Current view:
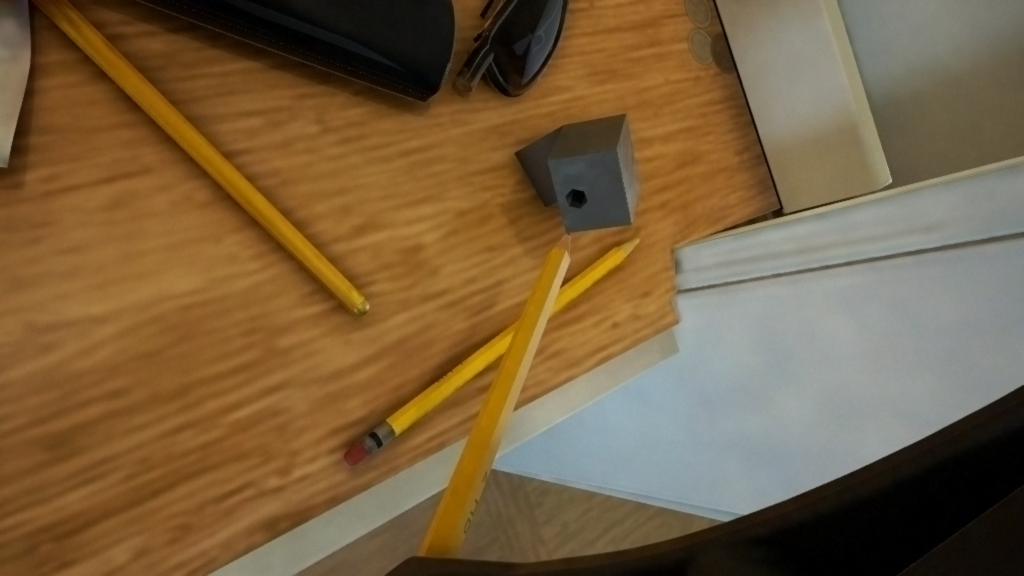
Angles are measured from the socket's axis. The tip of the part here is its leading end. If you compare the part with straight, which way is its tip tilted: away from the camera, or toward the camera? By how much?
Toward the camera, 2 degrees
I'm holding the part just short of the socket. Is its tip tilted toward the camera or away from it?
Toward the camera.
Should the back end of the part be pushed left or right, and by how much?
Right, 2°
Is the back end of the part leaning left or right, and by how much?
Left, 2°
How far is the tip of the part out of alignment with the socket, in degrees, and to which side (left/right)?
2 degrees, right
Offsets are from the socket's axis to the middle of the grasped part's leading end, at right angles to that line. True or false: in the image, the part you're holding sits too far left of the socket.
False
